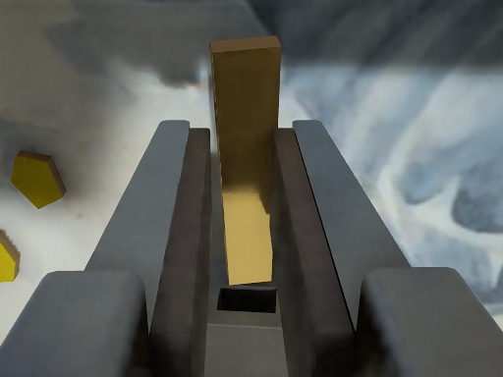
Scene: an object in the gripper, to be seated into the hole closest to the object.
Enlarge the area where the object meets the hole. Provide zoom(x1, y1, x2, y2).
zoom(100, 80, 350, 330)
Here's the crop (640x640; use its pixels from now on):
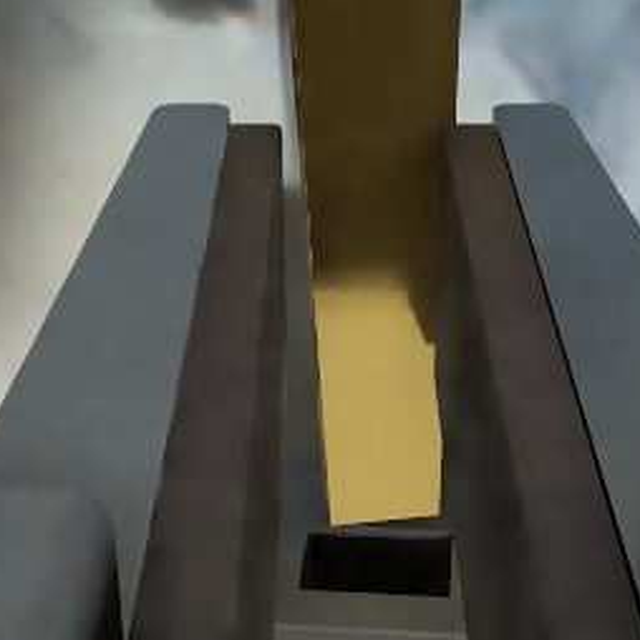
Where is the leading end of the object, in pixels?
(381, 503)
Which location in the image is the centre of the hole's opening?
(376, 559)
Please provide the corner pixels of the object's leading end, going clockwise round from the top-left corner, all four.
(324, 492), (429, 478), (439, 514), (331, 529)
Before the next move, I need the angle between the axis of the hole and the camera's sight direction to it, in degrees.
33
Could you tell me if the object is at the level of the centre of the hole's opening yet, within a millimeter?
Yes
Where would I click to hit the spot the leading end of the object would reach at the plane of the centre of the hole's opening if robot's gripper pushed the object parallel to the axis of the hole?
(381, 508)
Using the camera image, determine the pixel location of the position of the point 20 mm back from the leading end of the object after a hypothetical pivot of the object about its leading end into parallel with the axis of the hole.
(375, 320)
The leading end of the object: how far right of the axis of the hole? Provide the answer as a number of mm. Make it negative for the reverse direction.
0.4
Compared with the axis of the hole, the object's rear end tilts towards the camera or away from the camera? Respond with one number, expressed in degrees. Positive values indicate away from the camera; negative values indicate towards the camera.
8
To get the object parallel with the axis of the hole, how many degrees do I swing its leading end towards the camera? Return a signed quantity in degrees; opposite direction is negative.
-8
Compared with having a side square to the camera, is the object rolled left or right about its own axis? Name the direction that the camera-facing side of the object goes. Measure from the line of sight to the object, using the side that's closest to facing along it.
Right
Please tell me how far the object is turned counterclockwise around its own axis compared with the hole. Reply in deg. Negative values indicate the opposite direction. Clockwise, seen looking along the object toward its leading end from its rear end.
14
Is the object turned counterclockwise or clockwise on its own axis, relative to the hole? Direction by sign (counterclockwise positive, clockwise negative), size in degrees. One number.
14
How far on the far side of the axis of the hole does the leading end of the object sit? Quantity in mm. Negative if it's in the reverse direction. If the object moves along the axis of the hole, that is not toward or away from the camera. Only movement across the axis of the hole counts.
4.4
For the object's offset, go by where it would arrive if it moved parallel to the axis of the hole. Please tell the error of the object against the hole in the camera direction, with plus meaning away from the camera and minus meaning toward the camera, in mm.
+4.4 mm
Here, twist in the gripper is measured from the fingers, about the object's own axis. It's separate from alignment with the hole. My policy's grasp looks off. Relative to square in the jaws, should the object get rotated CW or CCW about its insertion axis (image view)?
CW
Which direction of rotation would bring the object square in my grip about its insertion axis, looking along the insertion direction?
Clockwise
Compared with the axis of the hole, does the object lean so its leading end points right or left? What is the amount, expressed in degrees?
1 degree left
